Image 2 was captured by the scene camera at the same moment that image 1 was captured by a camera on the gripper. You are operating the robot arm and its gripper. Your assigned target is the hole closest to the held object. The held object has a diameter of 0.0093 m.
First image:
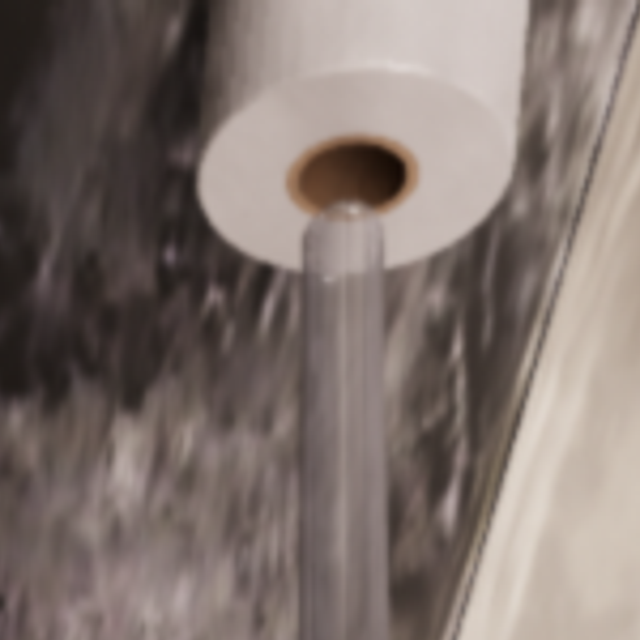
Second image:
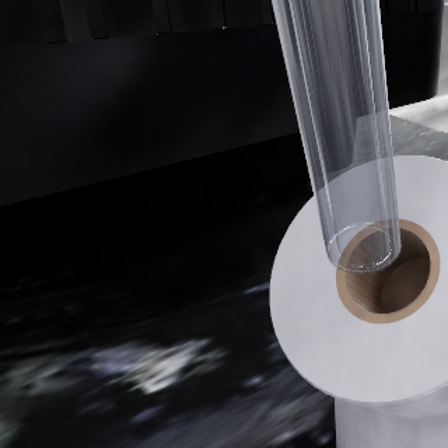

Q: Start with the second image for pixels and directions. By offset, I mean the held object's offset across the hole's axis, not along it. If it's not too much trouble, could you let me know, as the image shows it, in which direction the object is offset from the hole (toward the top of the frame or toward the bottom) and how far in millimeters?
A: Toward the top of the frame, 0.6 mm
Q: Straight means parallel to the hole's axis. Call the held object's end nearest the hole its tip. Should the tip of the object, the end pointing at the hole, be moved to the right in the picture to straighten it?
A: Yes
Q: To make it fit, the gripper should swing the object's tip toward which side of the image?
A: Right
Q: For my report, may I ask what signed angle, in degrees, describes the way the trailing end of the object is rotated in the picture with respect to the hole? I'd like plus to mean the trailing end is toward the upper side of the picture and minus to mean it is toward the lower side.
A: +23.2°
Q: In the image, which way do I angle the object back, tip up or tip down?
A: Tip up
